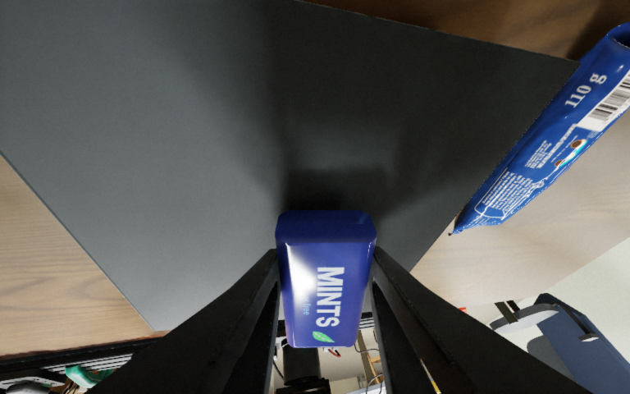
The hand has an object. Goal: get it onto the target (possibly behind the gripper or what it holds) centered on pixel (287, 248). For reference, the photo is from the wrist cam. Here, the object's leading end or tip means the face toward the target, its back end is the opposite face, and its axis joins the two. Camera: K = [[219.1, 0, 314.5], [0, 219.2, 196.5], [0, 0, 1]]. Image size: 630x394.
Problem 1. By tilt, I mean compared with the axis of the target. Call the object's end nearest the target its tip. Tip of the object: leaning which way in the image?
Right
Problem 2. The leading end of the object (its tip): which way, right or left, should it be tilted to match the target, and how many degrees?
Left, 6.9°
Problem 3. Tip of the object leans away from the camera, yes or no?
Yes
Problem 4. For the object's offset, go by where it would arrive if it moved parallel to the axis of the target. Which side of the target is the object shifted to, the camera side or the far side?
The far side, 8.1 mm.
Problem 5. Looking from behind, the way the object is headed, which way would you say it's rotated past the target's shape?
Counterclockwise.
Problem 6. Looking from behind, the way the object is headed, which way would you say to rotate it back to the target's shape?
Clockwise.
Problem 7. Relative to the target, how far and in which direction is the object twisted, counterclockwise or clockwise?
It's twisted 8.2° counterclockwise.
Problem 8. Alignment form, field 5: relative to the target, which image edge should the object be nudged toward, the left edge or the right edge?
Left edge
